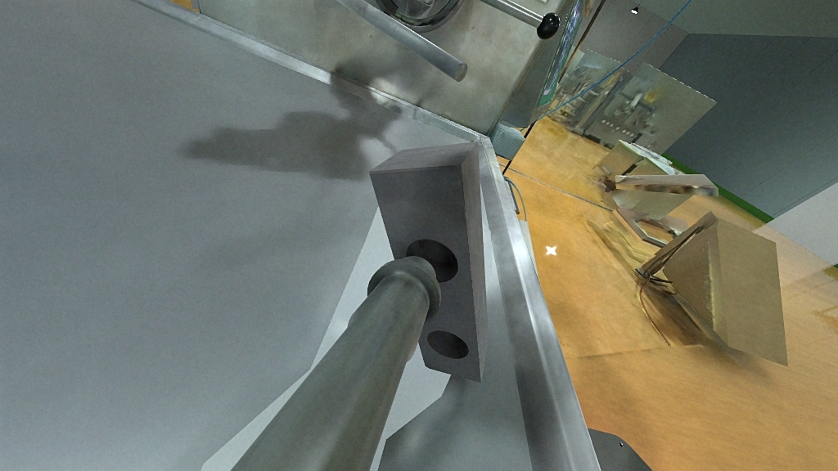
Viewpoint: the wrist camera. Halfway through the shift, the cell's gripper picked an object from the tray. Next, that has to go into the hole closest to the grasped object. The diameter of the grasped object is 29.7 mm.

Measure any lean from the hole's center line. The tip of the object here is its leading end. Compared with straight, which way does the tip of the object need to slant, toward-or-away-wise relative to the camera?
Toward the camera
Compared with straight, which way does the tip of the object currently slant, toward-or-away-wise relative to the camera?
Away from the camera
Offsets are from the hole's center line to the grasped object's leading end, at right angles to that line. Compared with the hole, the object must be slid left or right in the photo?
Right
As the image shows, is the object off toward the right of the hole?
No
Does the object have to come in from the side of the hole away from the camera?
No
